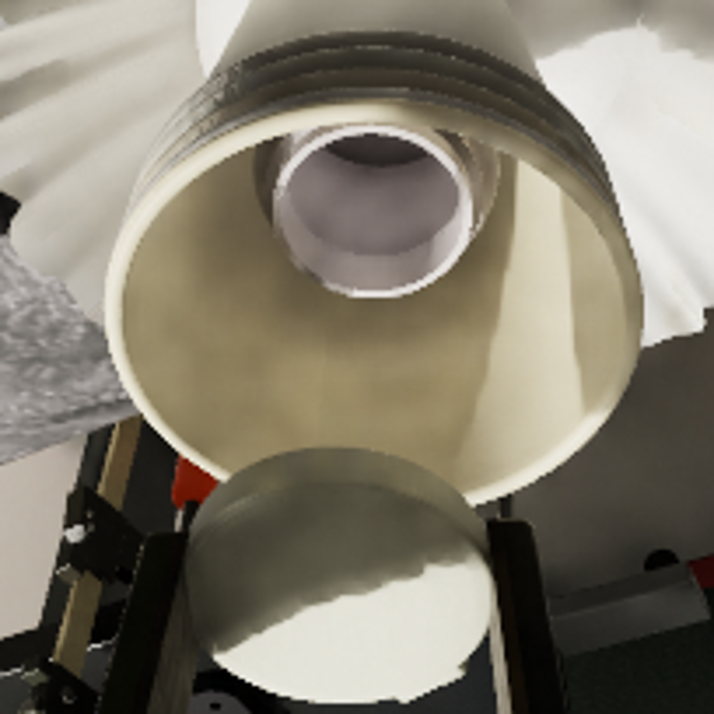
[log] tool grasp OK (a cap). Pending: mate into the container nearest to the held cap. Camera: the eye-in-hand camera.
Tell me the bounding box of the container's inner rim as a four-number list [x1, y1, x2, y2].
[122, 123, 621, 507]
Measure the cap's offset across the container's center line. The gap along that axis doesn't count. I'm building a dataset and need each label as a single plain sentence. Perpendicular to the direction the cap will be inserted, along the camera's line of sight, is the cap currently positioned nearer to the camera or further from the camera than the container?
It is positioned further from the camera.
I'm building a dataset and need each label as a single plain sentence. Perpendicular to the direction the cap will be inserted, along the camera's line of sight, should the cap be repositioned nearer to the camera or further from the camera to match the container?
It should be repositioned nearer to the camera.
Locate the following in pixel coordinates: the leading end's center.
(337, 562)
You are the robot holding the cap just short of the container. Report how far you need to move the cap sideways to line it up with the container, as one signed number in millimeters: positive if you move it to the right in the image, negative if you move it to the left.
+4 mm
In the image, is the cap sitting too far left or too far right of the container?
Left
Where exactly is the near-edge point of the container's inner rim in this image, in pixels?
(375, 121)
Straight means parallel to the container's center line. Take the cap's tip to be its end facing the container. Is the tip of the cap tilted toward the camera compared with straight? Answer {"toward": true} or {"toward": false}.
{"toward": false}
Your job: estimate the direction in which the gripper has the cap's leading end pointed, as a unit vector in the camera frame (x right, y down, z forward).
[0.05, -0.53, 0.85]
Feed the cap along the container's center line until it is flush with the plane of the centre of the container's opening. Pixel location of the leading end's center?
(342, 398)
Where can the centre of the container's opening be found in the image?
(368, 342)
